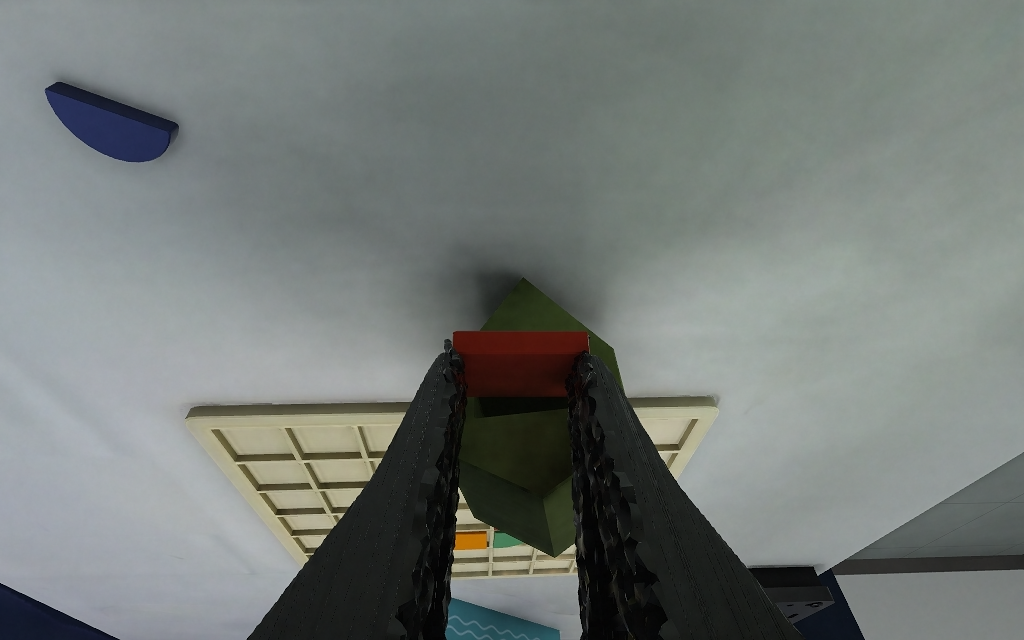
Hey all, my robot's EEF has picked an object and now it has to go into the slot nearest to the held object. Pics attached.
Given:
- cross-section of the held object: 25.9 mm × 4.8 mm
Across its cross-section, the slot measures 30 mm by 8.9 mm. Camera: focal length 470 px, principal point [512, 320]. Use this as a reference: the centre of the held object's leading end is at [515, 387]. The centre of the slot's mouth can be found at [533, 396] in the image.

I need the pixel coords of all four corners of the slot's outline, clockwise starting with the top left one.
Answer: [474, 389], [591, 375], [597, 405], [473, 418]

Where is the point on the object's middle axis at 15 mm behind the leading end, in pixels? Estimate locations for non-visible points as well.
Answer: [518, 363]

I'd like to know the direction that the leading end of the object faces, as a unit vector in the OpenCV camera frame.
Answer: [-0.04, 0.46, 0.89]

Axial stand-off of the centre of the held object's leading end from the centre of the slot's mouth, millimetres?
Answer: 7 mm

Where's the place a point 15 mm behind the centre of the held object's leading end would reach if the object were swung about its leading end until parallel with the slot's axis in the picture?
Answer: [506, 346]

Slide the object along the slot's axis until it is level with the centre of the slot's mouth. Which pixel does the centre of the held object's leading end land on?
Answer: [518, 403]

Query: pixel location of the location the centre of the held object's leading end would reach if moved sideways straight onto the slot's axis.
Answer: [530, 380]

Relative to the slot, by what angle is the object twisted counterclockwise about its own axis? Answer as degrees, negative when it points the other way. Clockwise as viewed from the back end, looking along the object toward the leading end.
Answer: -2

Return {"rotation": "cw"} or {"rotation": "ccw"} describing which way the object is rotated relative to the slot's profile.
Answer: {"rotation": "cw"}

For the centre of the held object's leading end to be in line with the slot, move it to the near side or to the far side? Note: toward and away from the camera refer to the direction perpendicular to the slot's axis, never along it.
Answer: far side

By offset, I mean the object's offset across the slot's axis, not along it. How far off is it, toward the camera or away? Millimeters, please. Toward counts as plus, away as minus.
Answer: +1 mm

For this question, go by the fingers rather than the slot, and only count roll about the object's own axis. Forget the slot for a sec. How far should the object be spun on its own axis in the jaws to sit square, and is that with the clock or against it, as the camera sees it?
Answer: 2 degrees with the clock

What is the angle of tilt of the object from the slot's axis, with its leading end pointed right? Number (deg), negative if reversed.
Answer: -7

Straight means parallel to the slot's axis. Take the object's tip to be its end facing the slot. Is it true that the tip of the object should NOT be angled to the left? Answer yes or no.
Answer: yes

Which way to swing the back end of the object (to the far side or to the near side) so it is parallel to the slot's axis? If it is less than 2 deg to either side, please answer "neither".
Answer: far side

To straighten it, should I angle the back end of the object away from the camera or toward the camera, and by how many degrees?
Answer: Away from the camera, 18 degrees
